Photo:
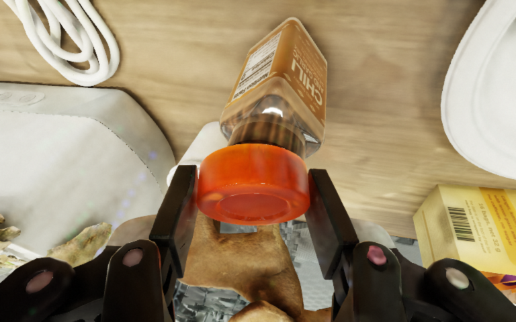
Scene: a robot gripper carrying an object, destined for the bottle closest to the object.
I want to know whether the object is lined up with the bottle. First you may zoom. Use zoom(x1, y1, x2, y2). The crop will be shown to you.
zoom(150, 60, 340, 250)
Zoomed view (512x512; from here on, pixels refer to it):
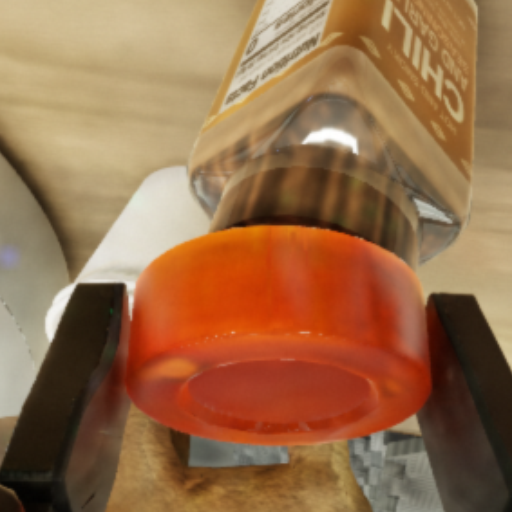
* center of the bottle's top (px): (303, 294)
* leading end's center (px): (279, 307)
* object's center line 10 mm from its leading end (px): (279, 367)
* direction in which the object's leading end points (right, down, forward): [0.00, -0.85, 0.53]
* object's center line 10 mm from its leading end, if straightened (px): (265, 361)
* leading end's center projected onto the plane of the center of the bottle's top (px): (289, 268)
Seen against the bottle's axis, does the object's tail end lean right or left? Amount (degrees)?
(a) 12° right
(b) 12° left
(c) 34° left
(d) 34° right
a
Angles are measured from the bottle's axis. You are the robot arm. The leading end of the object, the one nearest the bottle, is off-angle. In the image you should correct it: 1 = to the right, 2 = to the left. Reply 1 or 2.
1
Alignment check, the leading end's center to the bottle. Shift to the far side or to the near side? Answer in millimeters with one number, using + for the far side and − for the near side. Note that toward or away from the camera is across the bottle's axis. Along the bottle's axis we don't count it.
5.8
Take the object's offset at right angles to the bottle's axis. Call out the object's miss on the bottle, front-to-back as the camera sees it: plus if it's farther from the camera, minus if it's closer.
-5.8 mm
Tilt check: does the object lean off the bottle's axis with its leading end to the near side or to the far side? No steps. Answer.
near side
